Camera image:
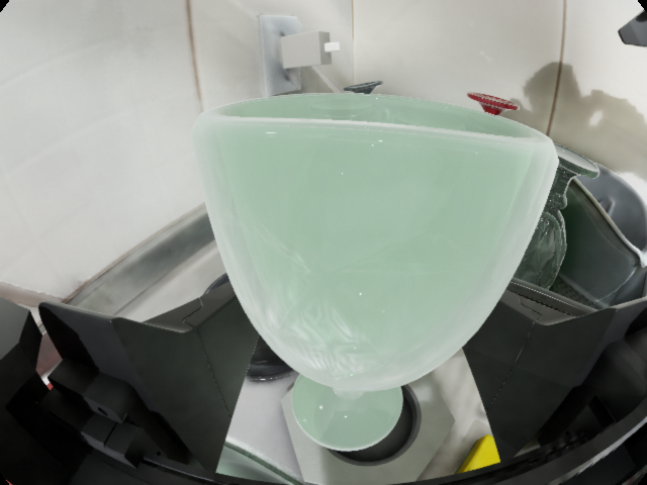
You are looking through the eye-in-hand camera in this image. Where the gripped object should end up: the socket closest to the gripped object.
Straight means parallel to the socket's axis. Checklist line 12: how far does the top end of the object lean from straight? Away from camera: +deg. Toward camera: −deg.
5°
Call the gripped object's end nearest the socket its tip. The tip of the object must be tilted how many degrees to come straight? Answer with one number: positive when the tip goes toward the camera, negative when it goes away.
-5°
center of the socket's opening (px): (368,415)
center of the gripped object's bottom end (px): (347,399)
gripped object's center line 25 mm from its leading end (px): (350,381)
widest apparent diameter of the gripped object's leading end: 109 px
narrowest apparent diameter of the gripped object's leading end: 95 px
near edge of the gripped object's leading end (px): (330,449)
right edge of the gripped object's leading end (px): (400,411)
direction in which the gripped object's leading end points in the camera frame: [0.01, 0.83, 0.56]
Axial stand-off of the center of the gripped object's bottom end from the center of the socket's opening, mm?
Hard to tell at this size: probably 26 to 47 mm. A closer look would help.
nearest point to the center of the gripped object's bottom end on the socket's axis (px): (374,402)
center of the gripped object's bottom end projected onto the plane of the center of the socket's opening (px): (345,413)
